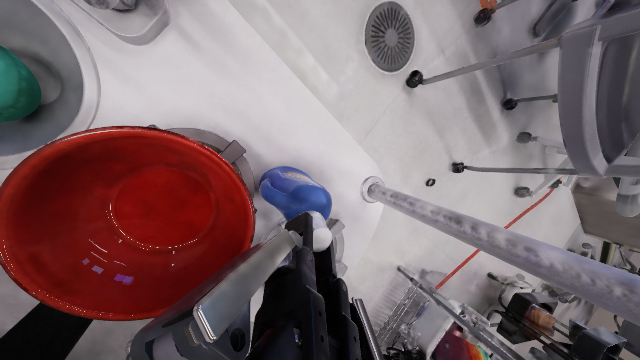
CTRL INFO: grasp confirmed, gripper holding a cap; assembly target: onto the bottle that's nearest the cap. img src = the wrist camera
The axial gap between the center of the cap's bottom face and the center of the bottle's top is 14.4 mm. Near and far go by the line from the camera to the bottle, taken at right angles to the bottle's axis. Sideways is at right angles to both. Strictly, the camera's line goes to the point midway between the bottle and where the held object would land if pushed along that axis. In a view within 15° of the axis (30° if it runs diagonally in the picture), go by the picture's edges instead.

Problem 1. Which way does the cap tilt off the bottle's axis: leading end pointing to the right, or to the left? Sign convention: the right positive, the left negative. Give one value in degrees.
1

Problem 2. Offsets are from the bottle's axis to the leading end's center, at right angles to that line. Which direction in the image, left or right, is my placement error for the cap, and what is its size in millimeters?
Left, 10.2 mm

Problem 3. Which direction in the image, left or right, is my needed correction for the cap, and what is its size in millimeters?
Right, 10.2 mm
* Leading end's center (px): [309, 225]
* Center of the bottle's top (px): [314, 212]
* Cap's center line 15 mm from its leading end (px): [316, 234]
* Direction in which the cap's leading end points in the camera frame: [-0.38, -0.25, 0.89]
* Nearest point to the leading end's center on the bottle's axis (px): [320, 219]
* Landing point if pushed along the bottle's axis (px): [303, 218]
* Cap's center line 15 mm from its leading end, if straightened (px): [316, 233]
